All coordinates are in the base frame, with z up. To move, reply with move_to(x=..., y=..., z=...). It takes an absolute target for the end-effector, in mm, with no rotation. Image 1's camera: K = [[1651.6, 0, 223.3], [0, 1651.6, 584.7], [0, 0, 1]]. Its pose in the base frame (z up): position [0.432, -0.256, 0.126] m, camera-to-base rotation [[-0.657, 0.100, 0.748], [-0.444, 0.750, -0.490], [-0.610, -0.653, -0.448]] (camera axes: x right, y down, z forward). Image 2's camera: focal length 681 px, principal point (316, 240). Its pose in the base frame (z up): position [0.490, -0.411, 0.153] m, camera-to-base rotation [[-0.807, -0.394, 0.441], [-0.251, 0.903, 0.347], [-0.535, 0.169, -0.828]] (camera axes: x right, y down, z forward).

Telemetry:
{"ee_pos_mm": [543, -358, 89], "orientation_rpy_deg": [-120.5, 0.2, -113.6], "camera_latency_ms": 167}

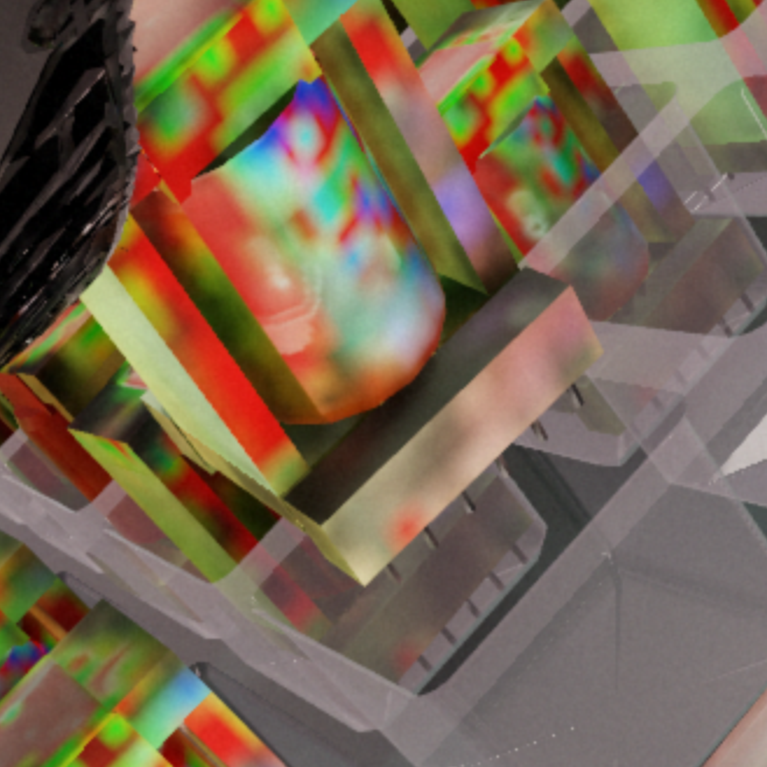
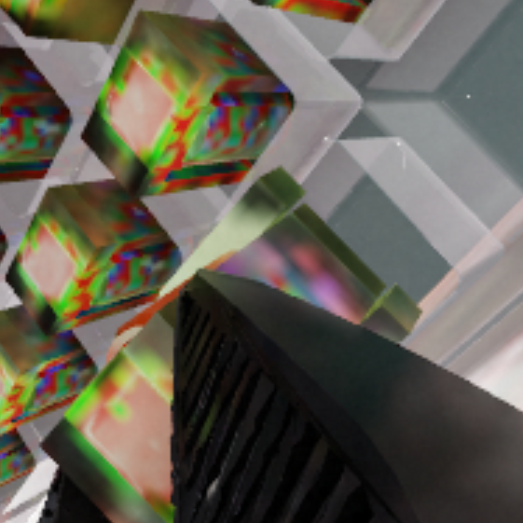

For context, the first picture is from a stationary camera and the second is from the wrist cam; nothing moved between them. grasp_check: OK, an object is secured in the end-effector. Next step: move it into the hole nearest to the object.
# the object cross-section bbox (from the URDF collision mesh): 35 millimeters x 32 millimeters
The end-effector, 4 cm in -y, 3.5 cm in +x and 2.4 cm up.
move_to(x=578, y=-398, z=113)
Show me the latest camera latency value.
167 ms
